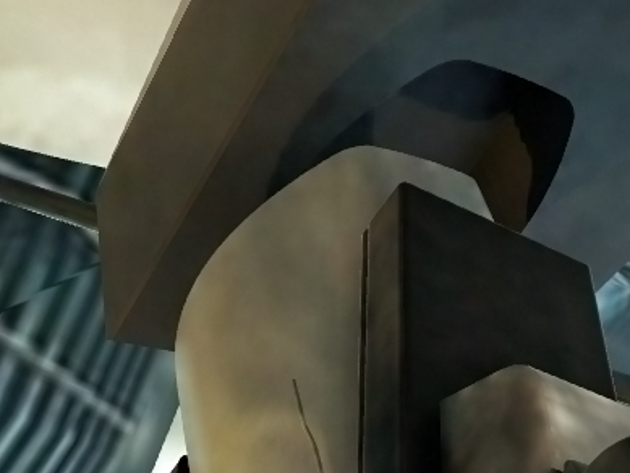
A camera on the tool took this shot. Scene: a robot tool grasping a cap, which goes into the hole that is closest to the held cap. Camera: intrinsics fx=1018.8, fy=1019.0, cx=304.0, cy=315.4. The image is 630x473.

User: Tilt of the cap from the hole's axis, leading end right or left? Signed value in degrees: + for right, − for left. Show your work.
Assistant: Leading end at [317, 293]
20 mm back along its center line: [354, 437]
If it were straight, that would be at [352, 436]
The difference has a component of 0.8 px right
At about 9.42 px/mm, that's 0.8 / 9.42 = 0.1 mm
Its back end leans asin(0.1 / 20) = 0° that way
=> 0
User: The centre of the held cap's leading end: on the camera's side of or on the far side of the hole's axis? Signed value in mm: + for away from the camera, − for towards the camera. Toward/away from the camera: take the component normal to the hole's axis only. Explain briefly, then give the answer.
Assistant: Leading end at [317, 293], hole at [404, 221]
Gap along the axis ≈ 10.0 mm
Pushed straight in, it lands at [302, 232]
Its miss has a component of 18.1 px towards the camera
Scale that way ≈ 5.39 px/mm
Offset = 18.1 / 5.39 = 3.4 mm
=> -3.4
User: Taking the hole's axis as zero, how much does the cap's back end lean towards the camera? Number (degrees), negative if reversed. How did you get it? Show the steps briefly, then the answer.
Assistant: Leading end at [317, 293]
20 mm back along its center line: [354, 437]
If it were straight, that would be at [352, 436]
The difference has a component of 1.2 px away from the camera
At about 4.92 px/mm, that's 1.2 / 4.92 = 0.2 mm
Its back end leans asin(0.2 / 20) = 1° that way, so its leading end points towards the camera
=> -1
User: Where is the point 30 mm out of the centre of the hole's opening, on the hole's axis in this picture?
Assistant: [471, 419]
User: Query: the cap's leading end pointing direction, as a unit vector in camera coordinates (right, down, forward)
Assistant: [-0.18, -0.77, 0.61]
